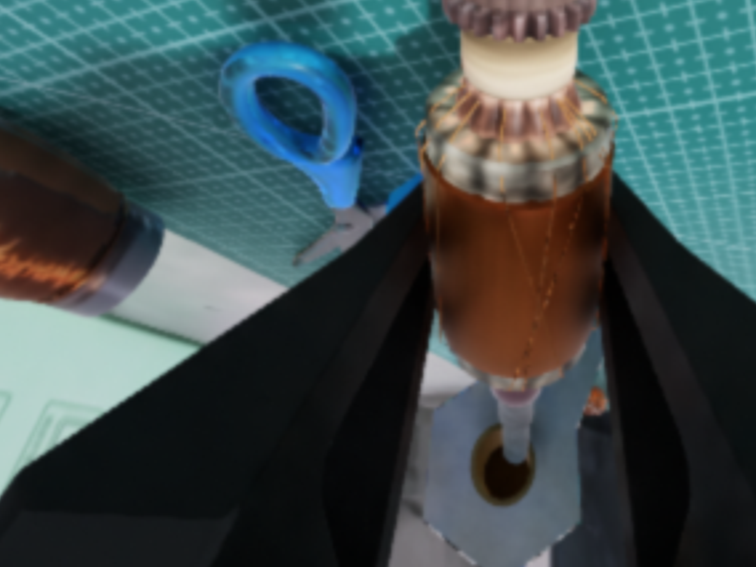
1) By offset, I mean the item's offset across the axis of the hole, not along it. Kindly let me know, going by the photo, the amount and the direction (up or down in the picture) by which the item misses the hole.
Up, 2.0 mm
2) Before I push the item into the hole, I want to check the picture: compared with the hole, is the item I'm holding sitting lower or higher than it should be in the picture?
higher
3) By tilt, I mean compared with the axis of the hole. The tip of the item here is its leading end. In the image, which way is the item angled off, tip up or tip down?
Tip down
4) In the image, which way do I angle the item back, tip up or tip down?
Tip up
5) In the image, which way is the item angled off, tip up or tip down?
Tip down
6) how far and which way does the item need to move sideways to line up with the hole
3.3 mm left
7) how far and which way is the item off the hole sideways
3.3 mm right
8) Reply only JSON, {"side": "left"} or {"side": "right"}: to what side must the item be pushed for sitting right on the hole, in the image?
{"side": "left"}
